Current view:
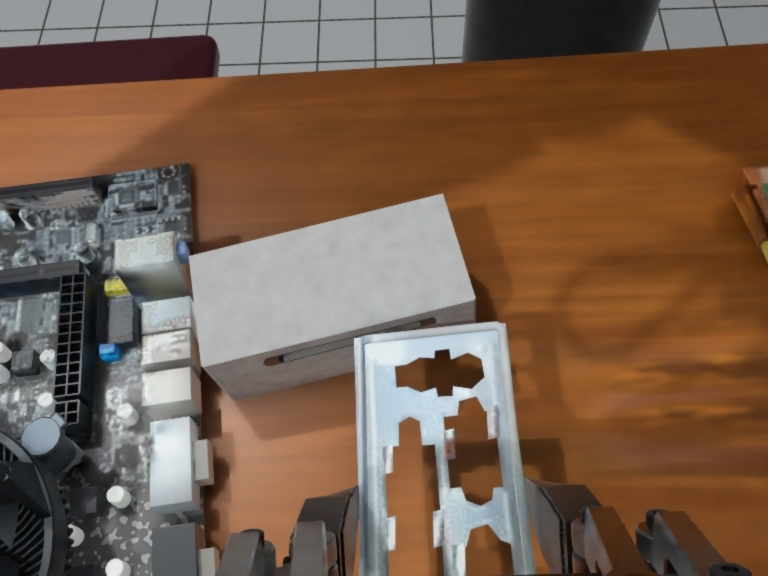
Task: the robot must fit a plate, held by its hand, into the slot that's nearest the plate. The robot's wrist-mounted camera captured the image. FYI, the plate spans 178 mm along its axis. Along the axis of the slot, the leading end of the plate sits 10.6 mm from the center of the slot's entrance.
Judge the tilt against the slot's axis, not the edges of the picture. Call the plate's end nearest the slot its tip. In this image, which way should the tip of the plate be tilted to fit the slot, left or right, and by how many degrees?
Left, 10 degrees

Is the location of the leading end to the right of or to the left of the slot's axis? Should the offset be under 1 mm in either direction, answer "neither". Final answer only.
Right

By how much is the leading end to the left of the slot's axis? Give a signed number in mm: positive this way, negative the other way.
-27.9

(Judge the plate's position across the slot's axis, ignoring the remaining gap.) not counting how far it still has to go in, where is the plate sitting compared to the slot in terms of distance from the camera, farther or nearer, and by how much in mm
nearer, 19.3 mm

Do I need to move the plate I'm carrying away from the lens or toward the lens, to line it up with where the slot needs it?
I need to move it away from the lens.

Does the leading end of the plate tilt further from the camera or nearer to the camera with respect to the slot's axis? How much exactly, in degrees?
2 deg further

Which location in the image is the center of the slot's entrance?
[349, 341]

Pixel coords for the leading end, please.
[428, 327]

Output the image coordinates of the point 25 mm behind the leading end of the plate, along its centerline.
[434, 398]

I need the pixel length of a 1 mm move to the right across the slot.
2.8

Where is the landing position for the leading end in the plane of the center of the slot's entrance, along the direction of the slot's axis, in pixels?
[421, 299]
